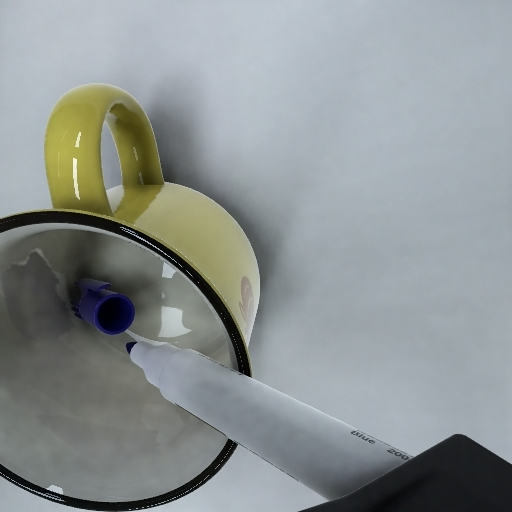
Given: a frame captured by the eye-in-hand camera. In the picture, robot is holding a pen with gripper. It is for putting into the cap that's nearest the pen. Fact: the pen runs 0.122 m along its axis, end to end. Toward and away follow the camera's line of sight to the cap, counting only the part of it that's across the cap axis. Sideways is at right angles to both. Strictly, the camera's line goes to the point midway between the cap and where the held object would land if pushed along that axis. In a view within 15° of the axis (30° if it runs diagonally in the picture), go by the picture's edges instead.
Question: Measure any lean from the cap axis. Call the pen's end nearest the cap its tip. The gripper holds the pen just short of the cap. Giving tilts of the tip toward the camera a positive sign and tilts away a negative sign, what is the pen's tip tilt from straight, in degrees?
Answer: +14.1°
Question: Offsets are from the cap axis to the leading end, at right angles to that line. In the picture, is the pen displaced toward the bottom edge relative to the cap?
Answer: Yes
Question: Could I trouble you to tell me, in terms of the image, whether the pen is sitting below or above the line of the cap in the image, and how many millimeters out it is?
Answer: Below, 7.2 mm
